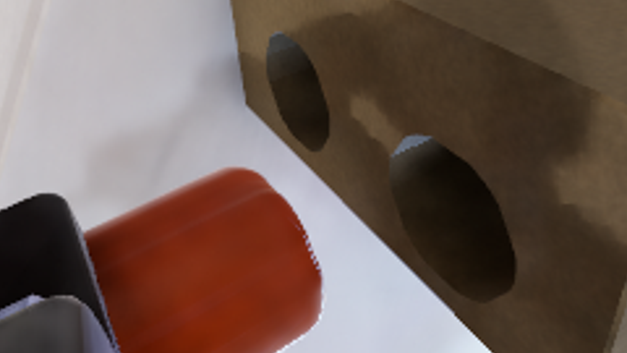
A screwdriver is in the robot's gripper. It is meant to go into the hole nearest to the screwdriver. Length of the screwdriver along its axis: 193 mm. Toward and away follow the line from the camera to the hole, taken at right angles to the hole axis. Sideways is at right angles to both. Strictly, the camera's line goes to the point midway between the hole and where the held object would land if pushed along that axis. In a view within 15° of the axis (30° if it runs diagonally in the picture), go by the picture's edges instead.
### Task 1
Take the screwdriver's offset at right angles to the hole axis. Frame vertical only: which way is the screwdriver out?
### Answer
Toward the top
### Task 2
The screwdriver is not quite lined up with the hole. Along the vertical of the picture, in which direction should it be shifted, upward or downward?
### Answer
Downward
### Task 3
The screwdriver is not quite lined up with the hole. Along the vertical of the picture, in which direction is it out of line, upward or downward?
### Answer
Upward
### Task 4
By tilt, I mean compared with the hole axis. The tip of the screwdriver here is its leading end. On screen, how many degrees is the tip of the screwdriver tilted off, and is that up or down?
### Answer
4°, up
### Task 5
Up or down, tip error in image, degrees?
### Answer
Up 4°
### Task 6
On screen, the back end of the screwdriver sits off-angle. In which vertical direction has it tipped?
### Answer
Down
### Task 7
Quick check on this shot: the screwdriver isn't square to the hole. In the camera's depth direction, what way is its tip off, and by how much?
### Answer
Away from the camera, 2°
